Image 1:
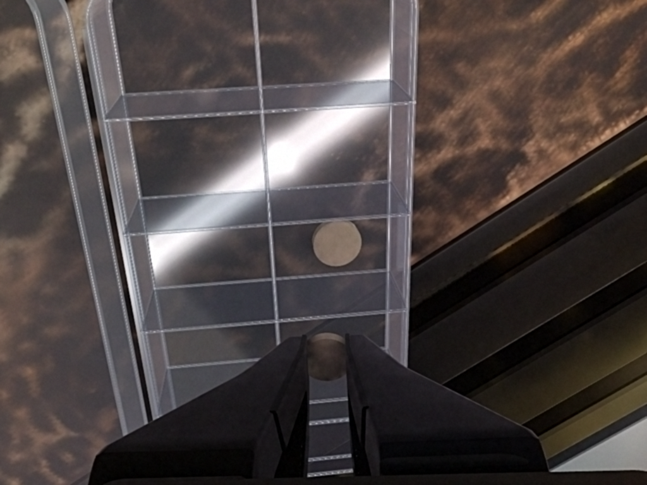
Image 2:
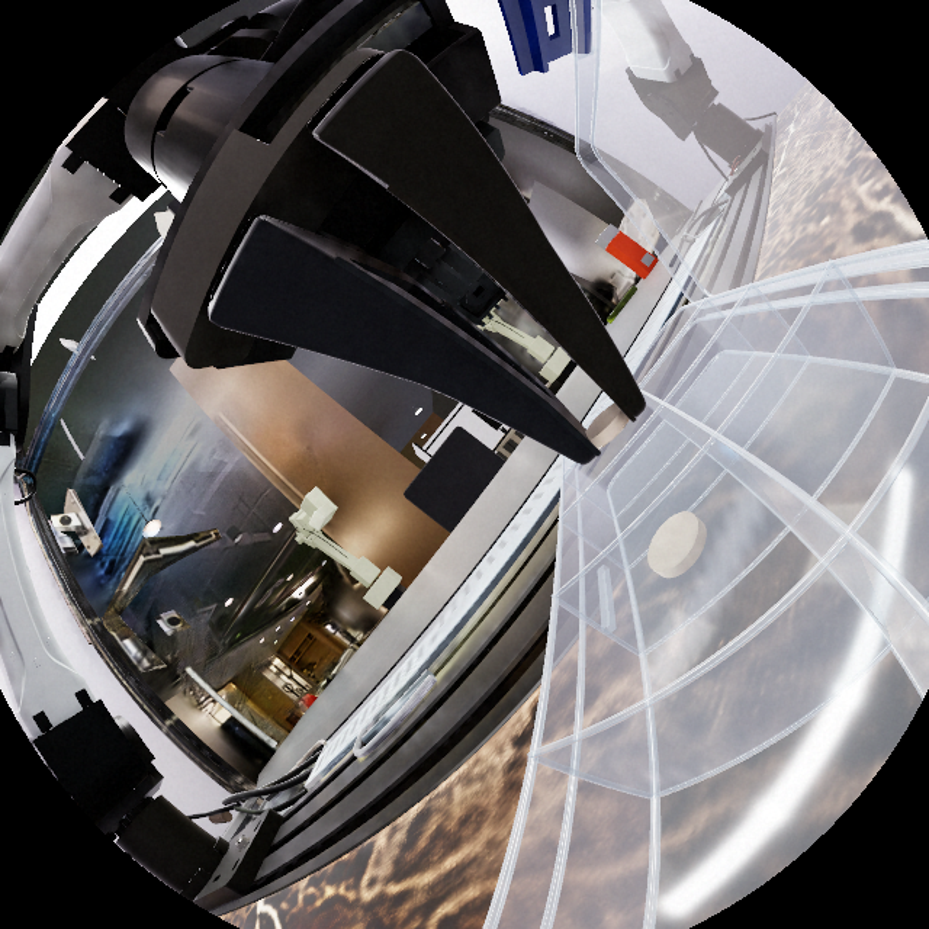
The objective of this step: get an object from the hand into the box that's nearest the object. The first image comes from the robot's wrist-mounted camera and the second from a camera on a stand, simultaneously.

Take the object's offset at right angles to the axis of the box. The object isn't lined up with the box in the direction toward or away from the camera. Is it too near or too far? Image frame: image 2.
Too near
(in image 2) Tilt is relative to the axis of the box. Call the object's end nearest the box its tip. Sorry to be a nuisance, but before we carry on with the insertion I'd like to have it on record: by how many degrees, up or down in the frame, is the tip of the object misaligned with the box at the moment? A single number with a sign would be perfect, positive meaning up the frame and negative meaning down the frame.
-6°
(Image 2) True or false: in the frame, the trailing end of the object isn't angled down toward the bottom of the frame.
True
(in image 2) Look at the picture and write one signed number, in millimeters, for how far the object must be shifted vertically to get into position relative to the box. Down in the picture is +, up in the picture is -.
+3.8 mm
